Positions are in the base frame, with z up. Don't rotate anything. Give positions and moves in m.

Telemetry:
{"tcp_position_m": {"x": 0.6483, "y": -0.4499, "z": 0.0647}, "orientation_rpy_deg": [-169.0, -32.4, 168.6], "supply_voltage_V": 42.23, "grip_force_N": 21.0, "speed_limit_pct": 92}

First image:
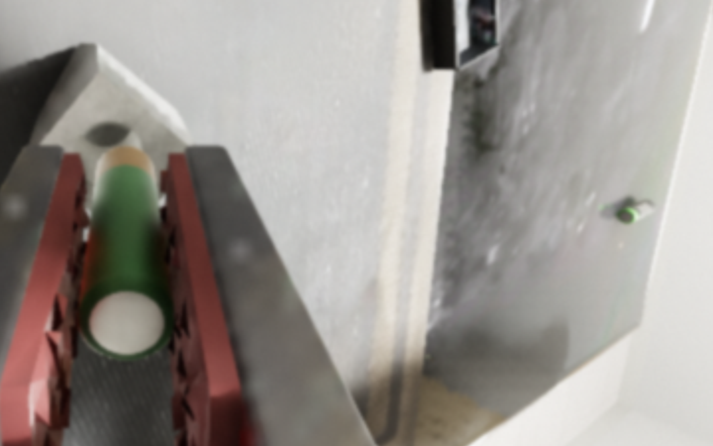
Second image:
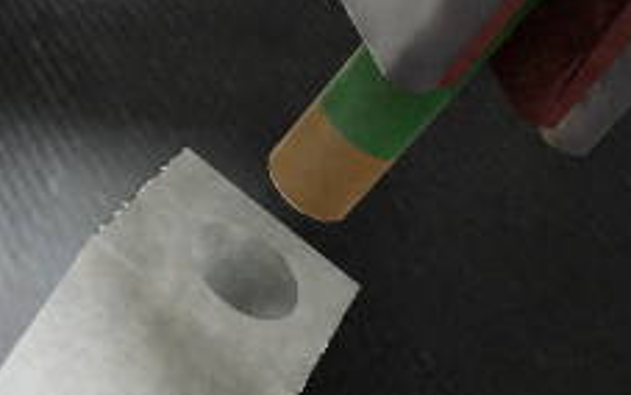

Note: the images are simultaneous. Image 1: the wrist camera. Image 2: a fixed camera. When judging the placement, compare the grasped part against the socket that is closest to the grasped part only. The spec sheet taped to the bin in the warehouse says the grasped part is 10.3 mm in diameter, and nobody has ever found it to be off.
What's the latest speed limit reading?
92%
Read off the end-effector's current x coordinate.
0.6483
